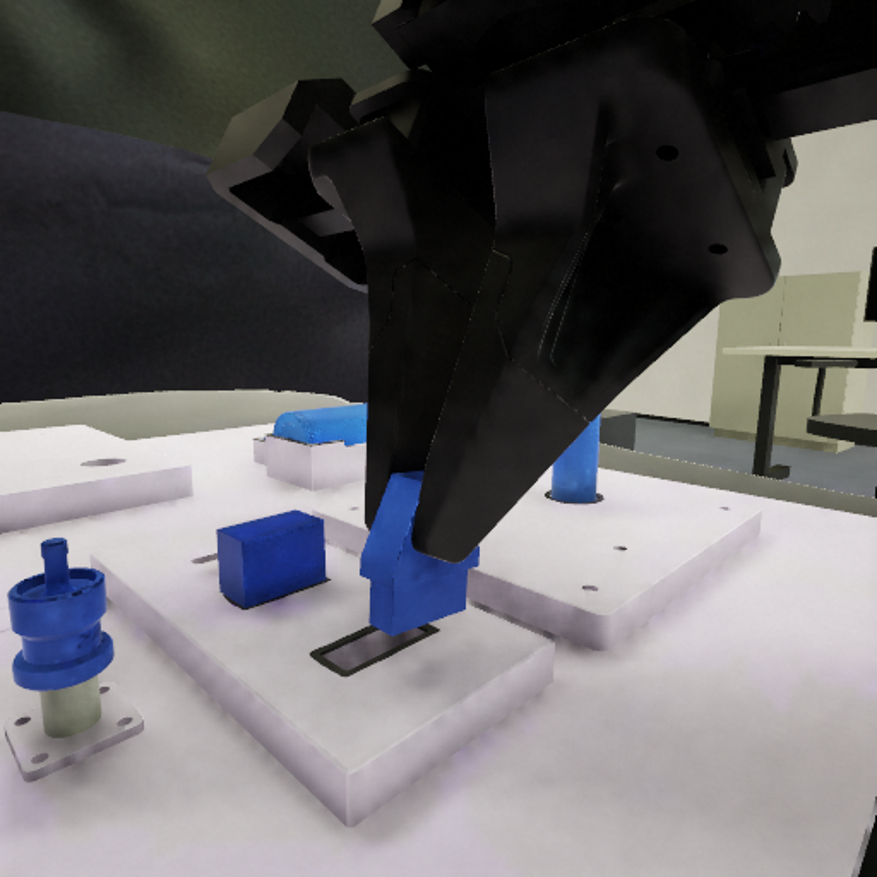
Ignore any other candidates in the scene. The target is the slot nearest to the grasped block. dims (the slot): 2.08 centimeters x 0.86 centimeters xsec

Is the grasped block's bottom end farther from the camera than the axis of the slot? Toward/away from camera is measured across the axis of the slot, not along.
no
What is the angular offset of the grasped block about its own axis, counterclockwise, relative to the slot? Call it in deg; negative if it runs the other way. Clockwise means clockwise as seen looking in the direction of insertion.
-1
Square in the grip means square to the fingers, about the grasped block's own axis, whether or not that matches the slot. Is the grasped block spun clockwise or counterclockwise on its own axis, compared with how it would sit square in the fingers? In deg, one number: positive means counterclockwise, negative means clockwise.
0
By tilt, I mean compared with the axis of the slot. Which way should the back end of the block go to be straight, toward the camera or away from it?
Toward the camera, by 4°.
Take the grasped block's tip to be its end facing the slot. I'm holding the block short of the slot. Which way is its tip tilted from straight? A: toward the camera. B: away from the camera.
A
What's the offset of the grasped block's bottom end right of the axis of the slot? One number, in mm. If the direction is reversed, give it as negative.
8.1
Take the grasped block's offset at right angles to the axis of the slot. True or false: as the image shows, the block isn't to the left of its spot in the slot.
True
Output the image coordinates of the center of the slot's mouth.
(376, 641)
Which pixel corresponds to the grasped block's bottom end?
(418, 616)
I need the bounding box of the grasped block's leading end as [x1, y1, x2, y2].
[367, 599, 466, 636]
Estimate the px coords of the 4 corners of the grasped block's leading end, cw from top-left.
(367, 623), (441, 599), (466, 609), (391, 636)
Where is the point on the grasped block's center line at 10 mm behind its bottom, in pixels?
(421, 563)
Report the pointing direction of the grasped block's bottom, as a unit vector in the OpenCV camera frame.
[-0.05, 0.99, 0.11]
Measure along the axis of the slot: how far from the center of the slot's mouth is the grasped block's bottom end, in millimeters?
7.6 mm
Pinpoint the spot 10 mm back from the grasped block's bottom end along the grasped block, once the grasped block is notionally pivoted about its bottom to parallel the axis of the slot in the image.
(418, 565)
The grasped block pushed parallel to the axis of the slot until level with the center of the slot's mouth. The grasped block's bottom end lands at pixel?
(419, 654)
